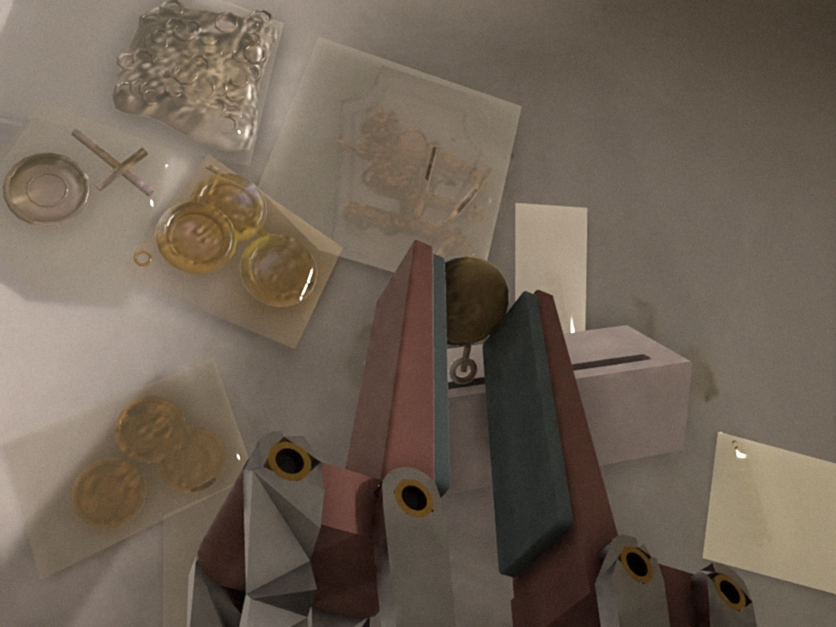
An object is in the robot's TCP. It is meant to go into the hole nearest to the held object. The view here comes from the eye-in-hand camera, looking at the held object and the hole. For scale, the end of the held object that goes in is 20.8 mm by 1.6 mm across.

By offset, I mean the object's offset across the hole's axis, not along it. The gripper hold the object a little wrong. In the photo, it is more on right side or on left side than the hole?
Left side
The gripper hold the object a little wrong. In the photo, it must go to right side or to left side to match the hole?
Right side
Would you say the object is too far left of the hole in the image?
Yes
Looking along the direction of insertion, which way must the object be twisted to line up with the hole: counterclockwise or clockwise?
counterclockwise
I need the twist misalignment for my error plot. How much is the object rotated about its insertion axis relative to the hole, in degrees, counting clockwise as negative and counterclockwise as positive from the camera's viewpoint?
-9.2°
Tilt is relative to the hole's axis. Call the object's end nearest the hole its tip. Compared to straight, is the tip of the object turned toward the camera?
No
